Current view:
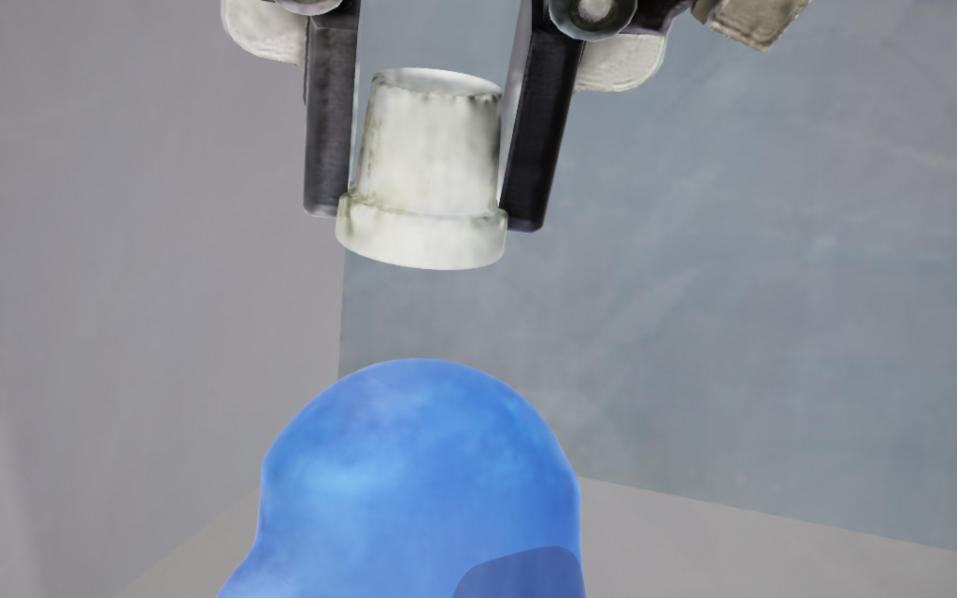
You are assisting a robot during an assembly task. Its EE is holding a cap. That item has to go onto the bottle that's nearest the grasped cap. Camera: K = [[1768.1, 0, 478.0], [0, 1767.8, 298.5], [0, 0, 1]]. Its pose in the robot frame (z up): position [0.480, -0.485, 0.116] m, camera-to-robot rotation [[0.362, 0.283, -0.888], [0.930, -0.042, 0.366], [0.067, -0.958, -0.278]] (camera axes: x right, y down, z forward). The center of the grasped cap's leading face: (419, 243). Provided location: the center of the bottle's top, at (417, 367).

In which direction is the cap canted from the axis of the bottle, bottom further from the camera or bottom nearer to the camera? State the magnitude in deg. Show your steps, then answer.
Bottom at (419, 243)
20 mm back along its center line: (434, 114)
If it were straight, that would be at (427, 112)
The difference has a component of 0.9 px nearer to the camera
At about 1.22 px/mm, that's 0.9 / 1.22 = 0.7 mm
Its tail end leans asin(0.7 / 20) = 2° that way, so its bottom points further from the camera
So: Further, 2°
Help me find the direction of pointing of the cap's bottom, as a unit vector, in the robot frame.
[-0.05, -0.04, -1.00]
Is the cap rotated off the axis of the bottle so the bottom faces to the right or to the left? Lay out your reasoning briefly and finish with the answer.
Bottom at (419, 243)
20 mm back along its center line: (434, 114)
If it were straight, that would be at (427, 112)
The difference has a component of 7.4 px to the right
At about 6.82 px/mm, that's 7.4 / 6.82 = 1.1 mm
Its tail end leans asin(1.1 / 20) = 3° that way, so its bottom points to the left
So: Left
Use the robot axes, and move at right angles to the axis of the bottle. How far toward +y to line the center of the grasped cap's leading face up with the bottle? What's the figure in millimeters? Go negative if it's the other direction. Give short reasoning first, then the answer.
Move to the right ≈ 0.8 mm, along [0.35, 0.94, 0.00]
Move further from the camera ≈ 7.1 mm, along [-0.94, 0.35, 0.00]
y: 0.8 × 0.94 + 7.1 × 0.35 = 3.2 mm
So: 3.2
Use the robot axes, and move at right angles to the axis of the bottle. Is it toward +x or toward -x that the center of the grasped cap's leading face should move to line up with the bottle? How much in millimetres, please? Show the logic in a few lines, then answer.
Move to the right ≈ 0.8 mm, along [0.35, 0.94, 0.00]
Move further from the camera ≈ 7.1 mm, along [-0.94, 0.35, 0.00]
x: 0.8 × 0.35 + 7.1 × -0.94 = -6.4 mm
So: -x, 6.4 mm
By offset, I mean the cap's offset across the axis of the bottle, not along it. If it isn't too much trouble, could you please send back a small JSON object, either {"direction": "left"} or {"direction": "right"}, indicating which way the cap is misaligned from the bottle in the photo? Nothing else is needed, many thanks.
{"direction": "left"}
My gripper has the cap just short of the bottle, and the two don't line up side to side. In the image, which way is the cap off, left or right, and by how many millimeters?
Left, 0.8 mm
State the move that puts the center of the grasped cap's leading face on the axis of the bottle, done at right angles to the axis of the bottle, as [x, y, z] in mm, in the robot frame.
[-6.4, 3.2, 0.0]
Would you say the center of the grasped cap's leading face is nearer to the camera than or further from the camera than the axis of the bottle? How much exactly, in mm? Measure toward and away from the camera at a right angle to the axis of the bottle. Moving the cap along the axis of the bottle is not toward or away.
Nearer, 7.1 mm
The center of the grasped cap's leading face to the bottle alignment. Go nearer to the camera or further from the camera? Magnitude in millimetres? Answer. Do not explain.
Further, 7.1 mm
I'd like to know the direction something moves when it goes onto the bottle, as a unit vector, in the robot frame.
[0.00, 0.00, -1.00]
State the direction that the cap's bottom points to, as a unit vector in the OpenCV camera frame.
[-0.12, 0.94, 0.31]
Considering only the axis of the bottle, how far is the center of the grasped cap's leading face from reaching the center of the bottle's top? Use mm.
21.8 mm
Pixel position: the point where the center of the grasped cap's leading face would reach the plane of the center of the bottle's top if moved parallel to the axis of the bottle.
(411, 381)
